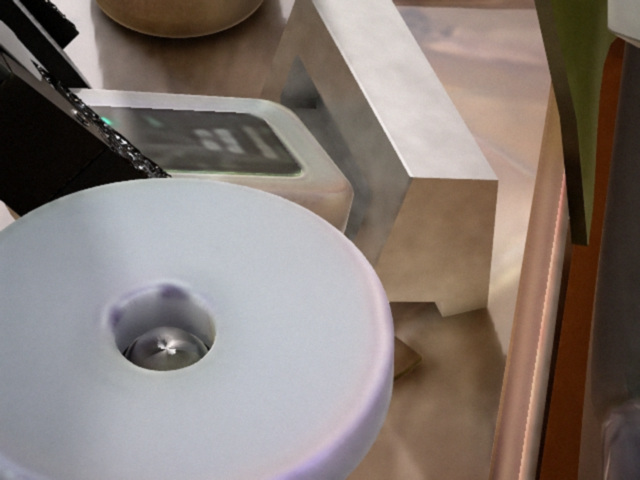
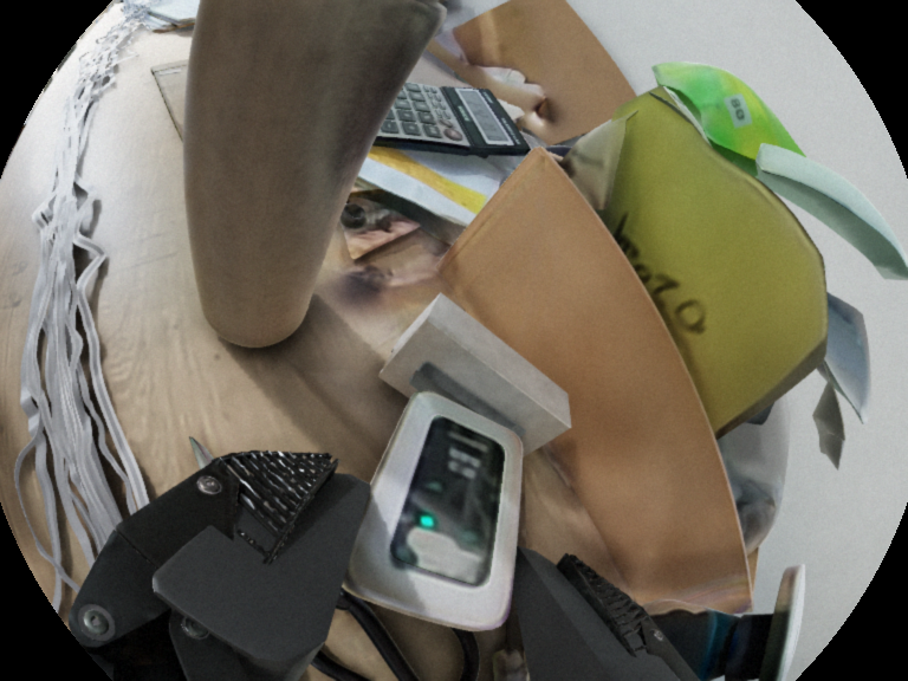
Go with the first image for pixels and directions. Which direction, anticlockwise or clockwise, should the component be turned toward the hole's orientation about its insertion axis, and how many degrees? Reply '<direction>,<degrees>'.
clockwise,11
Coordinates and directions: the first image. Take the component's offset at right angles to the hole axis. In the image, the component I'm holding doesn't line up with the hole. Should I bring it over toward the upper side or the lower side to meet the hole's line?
upper
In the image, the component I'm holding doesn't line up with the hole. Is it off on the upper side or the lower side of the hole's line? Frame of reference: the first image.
lower
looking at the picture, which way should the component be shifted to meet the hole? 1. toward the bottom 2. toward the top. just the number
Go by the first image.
2
